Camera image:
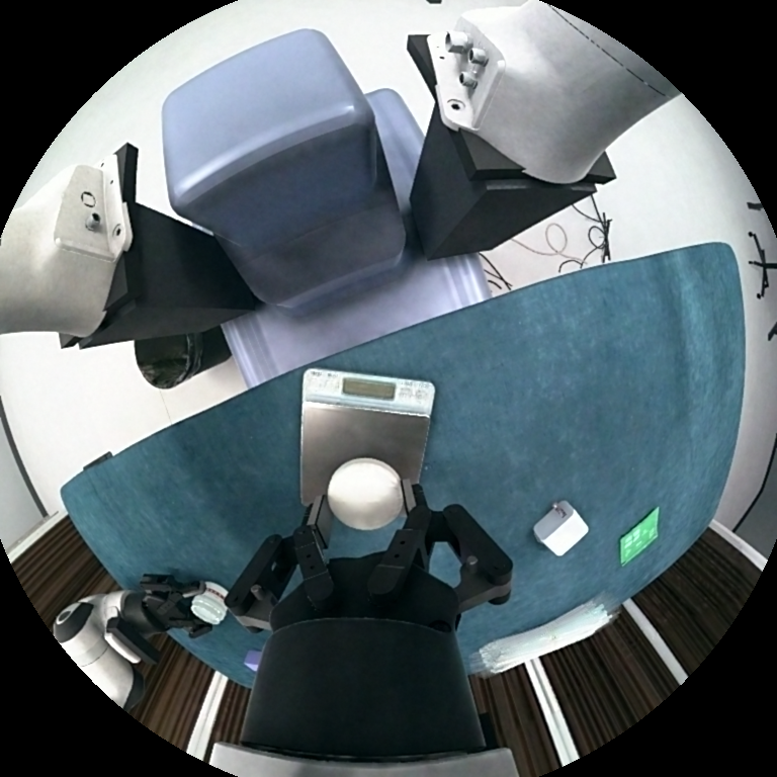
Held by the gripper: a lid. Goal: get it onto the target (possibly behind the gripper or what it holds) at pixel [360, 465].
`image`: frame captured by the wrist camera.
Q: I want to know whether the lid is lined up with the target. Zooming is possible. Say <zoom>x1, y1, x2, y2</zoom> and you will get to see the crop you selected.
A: <zoom>260, 340, 480, 560</zoom>
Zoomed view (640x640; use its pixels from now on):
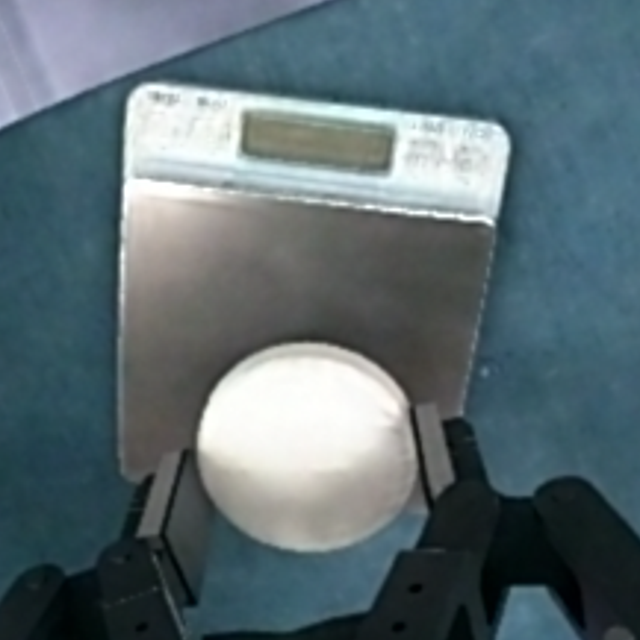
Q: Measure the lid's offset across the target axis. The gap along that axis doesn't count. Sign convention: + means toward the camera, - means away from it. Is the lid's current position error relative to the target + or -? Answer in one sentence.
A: The error is -.
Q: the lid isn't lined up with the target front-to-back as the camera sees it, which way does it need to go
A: forward, toward the camera
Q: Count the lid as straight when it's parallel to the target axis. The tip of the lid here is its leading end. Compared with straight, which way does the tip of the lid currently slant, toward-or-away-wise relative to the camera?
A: Away from the camera
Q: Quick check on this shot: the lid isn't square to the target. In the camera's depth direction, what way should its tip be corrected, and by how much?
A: Toward the camera, 9°
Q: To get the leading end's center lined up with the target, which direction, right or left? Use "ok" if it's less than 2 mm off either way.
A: Left
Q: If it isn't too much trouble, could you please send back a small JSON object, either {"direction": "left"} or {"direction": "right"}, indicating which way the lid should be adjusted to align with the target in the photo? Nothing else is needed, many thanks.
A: {"direction": "left"}
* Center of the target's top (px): (293, 365)
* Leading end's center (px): (309, 442)
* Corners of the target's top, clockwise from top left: (123, 176), (500, 219), (441, 515), (119, 480)
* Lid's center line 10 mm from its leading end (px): (306, 459)
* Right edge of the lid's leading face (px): (416, 452)
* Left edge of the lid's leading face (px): (202, 429)
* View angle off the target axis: 29 deg
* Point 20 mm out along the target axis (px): (289, 401)
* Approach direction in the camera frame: [-0.03, -0.23, 0.97]
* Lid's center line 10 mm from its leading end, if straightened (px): (307, 464)
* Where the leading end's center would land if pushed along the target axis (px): (313, 387)
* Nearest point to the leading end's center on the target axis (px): (287, 419)
